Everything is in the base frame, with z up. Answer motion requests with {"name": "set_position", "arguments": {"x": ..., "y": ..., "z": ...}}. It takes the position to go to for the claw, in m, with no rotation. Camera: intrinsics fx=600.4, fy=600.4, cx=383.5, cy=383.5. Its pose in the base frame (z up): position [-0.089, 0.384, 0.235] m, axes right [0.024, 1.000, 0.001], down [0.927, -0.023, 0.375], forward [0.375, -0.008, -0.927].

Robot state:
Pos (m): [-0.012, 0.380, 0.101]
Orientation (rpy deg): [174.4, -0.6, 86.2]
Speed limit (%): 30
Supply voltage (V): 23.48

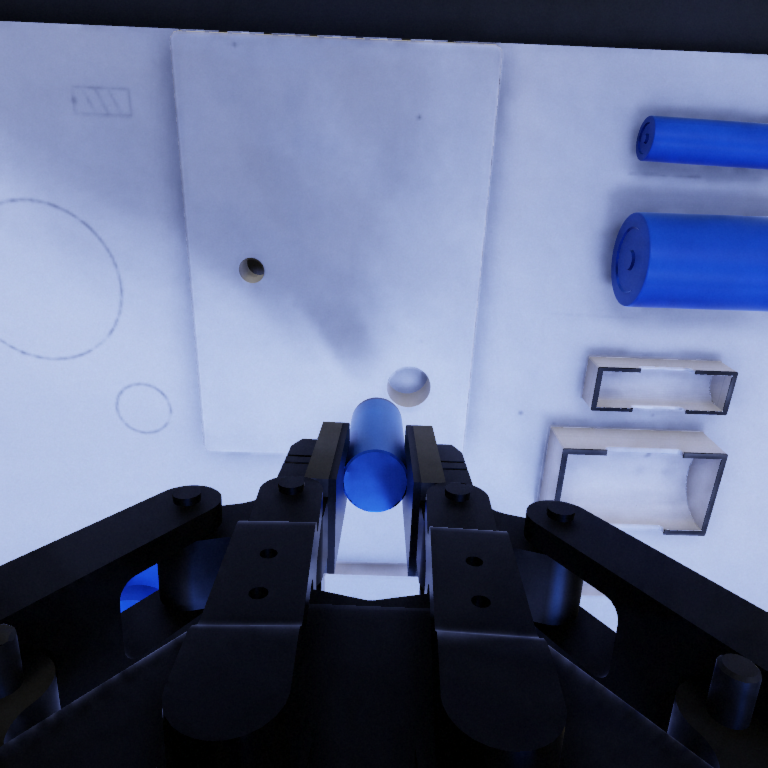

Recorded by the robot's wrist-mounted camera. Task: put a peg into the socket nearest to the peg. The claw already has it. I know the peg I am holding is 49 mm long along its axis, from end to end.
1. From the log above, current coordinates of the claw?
[-0.012, 0.380, 0.101]

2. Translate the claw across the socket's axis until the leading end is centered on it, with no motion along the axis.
{"name": "set_position", "arguments": {"x": -0.006, "y": 0.392, "z": 0.101}}

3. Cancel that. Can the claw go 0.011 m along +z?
{"name": "set_position", "arguments": {"x": -0.012, "y": 0.380, "z": 0.112}}
